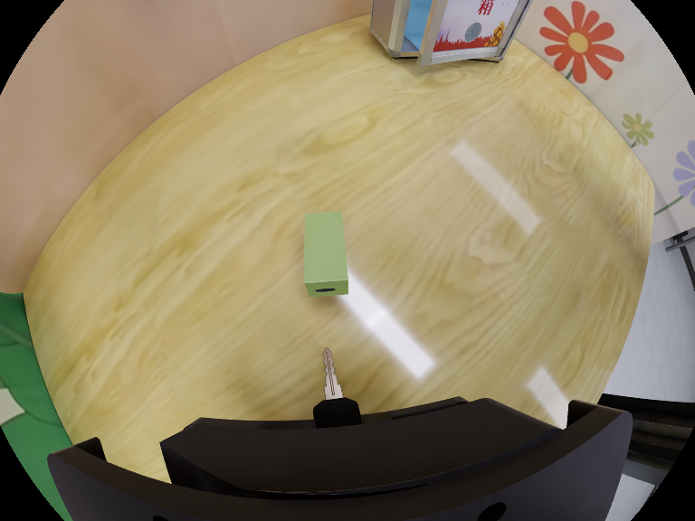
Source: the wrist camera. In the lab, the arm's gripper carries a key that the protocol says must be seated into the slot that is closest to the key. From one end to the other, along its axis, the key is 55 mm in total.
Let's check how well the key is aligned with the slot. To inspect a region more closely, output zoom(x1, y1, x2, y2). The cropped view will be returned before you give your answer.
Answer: zoom(220, 280, 390, 450)
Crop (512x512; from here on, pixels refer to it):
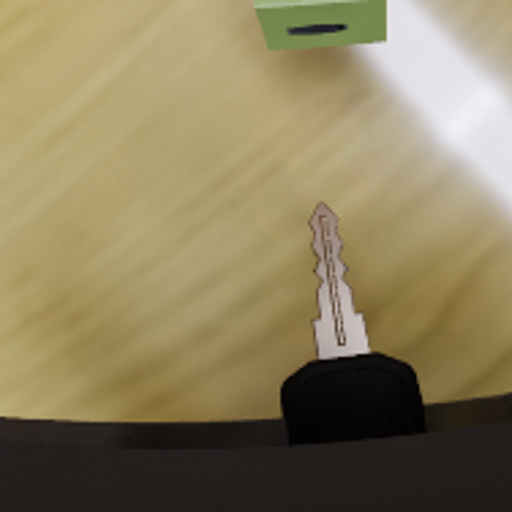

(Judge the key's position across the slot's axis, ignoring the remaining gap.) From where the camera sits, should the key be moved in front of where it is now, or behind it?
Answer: in front

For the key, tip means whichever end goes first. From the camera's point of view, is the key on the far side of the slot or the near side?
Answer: The far side

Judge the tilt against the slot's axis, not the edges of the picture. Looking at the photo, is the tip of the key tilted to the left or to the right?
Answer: To the left.

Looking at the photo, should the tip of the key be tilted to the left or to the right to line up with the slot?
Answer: To the right.

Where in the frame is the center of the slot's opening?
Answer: (317, 29)

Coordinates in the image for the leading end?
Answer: (321, 202)

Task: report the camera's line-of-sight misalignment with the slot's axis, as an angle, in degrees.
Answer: 64°

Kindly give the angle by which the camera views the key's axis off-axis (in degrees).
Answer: 78°

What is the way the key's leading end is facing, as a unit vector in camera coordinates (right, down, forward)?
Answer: [-0.16, -0.85, 0.50]

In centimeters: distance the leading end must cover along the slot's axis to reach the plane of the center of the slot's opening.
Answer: 2.9 cm

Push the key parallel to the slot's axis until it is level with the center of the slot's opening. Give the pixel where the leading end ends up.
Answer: (312, 34)

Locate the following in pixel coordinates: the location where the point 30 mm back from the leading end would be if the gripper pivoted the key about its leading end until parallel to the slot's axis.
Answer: (333, 393)

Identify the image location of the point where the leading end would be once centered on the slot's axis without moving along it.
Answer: (326, 199)

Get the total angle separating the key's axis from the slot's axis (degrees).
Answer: 5°
